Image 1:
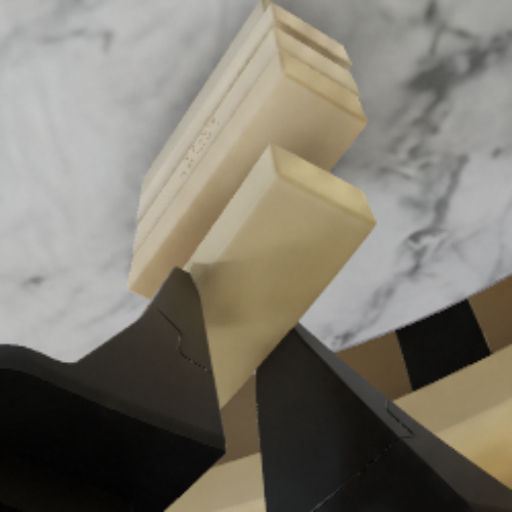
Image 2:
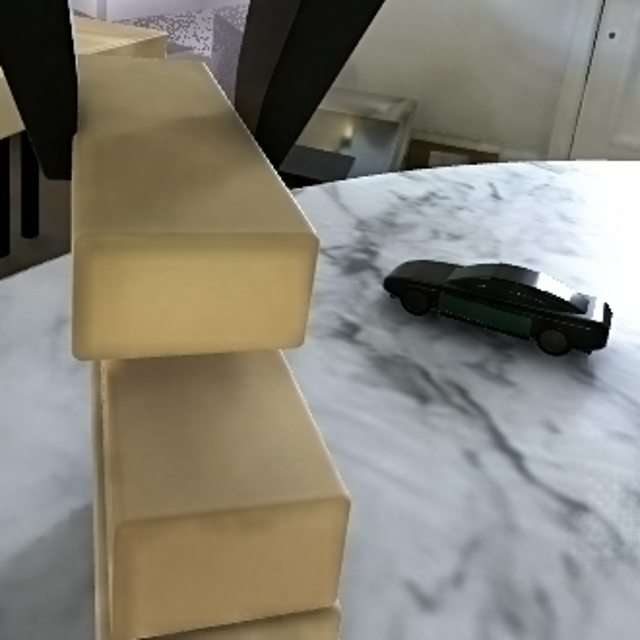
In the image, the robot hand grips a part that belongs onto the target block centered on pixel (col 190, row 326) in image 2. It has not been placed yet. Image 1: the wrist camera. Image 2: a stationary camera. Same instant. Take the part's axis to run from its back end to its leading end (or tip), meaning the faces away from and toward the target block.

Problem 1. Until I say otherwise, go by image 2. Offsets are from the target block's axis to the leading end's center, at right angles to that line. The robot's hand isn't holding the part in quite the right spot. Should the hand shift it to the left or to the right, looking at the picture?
It should shift it to the right.
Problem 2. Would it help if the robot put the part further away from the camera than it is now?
No
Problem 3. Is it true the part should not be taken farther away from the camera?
Yes
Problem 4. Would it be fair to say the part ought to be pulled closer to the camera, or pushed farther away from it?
pulled
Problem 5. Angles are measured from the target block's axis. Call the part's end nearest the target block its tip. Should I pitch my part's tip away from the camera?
No.
